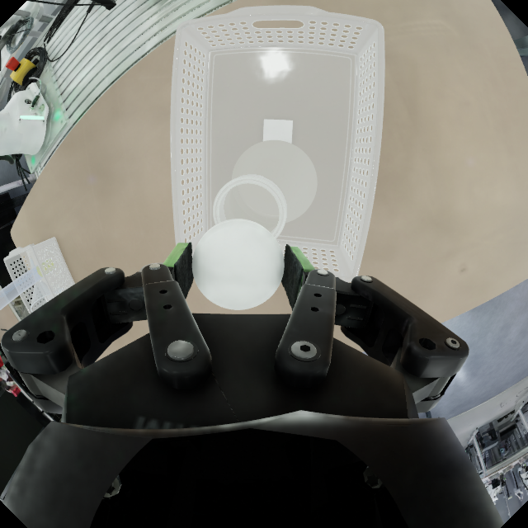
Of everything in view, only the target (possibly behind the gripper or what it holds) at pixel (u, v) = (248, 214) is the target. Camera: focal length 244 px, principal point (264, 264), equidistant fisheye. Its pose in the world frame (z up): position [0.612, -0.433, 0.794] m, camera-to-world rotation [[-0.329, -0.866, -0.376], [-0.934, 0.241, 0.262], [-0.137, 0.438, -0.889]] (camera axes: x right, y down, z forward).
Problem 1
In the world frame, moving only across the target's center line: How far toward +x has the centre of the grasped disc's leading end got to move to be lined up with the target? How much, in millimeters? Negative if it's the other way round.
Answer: +24

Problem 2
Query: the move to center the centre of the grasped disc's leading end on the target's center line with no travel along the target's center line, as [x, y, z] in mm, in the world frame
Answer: [24.2, -13.8, 0.0]

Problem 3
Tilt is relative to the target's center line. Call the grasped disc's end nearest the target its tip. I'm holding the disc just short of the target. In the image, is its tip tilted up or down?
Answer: Down

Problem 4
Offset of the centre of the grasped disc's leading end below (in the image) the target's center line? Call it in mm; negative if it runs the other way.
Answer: +27

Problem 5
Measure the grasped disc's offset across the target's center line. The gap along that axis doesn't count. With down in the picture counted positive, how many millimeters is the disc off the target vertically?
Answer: 27 mm

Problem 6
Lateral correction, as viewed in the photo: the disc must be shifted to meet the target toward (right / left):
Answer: Right

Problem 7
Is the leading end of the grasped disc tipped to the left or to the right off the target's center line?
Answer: Left

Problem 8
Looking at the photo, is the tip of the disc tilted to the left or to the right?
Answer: To the left.

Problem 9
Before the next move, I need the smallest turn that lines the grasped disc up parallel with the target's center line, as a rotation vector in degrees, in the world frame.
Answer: [-17, -6, 0]

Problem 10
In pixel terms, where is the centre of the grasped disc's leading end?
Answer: (237, 262)

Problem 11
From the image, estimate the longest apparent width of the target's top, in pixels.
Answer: 75 px

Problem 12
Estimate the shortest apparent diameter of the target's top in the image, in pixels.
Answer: 71 px

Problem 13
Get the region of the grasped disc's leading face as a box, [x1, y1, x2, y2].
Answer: [195, 218, 280, 301]

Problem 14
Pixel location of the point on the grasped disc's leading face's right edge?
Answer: (280, 262)

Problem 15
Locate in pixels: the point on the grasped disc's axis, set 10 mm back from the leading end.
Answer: (238, 266)

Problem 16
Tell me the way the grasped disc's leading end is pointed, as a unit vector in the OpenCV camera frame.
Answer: [-0.11, -0.26, 0.96]

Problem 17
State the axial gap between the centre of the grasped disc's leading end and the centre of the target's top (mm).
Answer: 10 mm

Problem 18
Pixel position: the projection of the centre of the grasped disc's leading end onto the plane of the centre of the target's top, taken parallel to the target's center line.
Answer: (241, 255)

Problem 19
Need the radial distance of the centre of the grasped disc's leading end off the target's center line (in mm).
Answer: 28 mm
